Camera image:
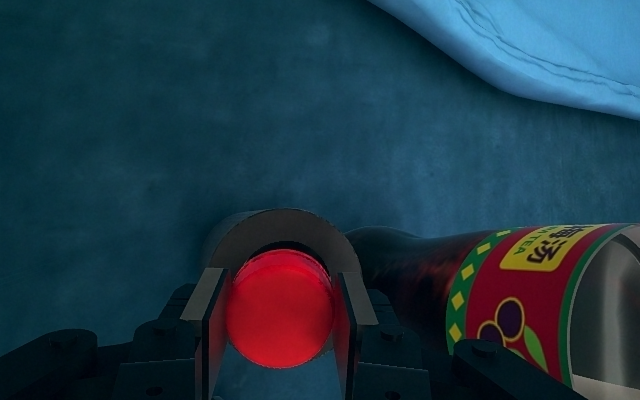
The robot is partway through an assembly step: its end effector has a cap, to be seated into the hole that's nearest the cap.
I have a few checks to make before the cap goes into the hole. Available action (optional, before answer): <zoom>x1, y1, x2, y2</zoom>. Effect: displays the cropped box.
<zoom>200, 190, 360, 350</zoom>
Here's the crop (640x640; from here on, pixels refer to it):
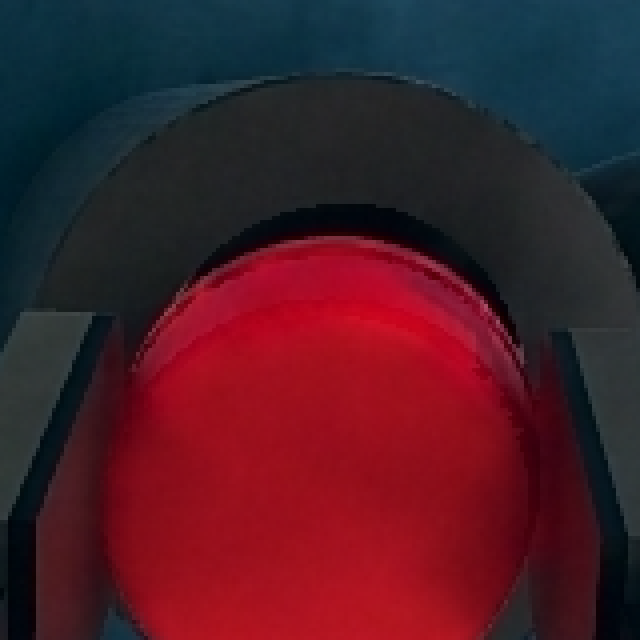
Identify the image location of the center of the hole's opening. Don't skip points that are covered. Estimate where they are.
[338, 388]
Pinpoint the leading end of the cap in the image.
[329, 435]
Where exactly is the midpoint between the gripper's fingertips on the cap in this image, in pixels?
[327, 480]
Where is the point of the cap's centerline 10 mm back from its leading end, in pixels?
[327, 484]
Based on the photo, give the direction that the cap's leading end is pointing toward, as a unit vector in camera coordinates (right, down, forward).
[-0.06, -0.16, 0.98]
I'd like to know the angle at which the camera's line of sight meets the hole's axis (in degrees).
9°
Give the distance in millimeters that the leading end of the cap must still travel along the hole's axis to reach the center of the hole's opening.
Unclear from nearly end-on: about 8 to 27 mm. A look from the side would settle it.
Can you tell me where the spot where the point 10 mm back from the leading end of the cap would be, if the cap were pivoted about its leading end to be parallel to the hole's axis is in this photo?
[324, 459]
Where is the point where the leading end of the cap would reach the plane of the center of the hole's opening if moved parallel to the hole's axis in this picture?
[337, 391]
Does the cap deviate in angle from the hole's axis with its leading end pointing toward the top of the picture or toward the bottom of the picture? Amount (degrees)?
up, 10°
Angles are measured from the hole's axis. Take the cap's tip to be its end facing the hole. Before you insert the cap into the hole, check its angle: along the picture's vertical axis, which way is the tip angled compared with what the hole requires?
Up
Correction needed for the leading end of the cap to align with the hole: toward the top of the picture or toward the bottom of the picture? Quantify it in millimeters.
up, 0.2 mm
